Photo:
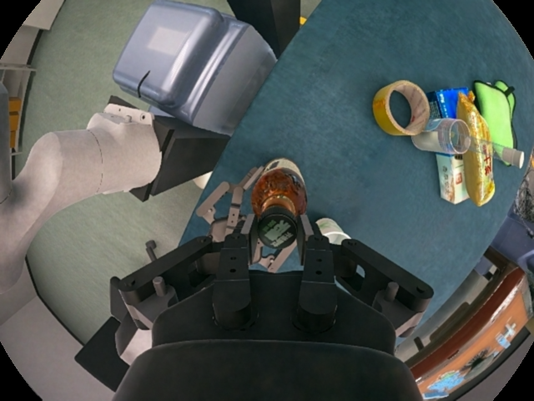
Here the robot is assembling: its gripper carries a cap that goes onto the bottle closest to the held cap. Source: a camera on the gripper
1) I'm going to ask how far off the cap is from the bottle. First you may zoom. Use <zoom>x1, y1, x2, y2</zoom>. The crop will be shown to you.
<zoom>220, 180, 320, 280</zoom>
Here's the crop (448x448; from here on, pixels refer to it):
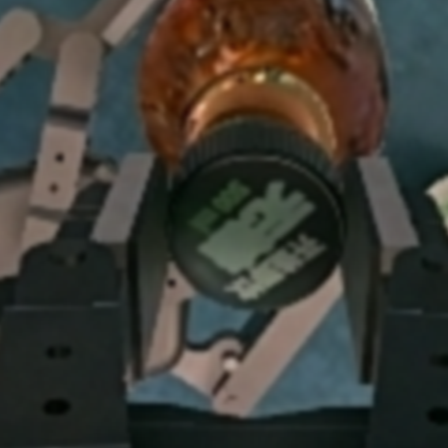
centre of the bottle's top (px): (252, 167)
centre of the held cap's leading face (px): (255, 196)
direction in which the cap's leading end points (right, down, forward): [0.06, -0.29, 0.95]
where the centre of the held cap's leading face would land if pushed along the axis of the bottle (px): (260, 168)

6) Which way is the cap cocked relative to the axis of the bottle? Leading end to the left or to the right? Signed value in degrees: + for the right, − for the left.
-4
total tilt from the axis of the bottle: 4°
